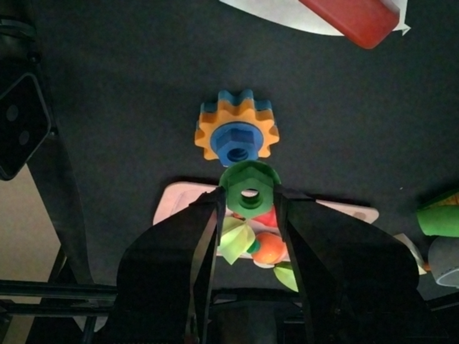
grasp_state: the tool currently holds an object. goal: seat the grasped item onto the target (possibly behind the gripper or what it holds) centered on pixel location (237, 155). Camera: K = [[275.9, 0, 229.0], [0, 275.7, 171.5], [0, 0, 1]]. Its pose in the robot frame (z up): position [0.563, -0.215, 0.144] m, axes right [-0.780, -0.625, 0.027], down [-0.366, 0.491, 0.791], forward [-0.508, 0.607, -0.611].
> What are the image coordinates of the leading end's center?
(249, 186)
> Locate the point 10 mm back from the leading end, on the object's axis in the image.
(250, 196)
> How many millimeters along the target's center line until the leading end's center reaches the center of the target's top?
23.9 mm
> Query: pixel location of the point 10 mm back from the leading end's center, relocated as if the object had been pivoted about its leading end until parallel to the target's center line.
(250, 201)
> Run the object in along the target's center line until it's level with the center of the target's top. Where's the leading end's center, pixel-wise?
(246, 154)
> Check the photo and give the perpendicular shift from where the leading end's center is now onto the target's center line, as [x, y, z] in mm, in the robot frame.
[3.8, 4.1, 0.0]
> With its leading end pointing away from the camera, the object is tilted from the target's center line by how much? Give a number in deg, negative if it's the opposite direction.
+23
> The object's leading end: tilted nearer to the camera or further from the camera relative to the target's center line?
further
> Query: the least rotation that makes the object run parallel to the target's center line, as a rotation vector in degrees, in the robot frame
[-16, -17, 0]
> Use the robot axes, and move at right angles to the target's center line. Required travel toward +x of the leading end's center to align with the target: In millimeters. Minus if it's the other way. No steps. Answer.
+3.8
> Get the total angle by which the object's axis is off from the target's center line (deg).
23°
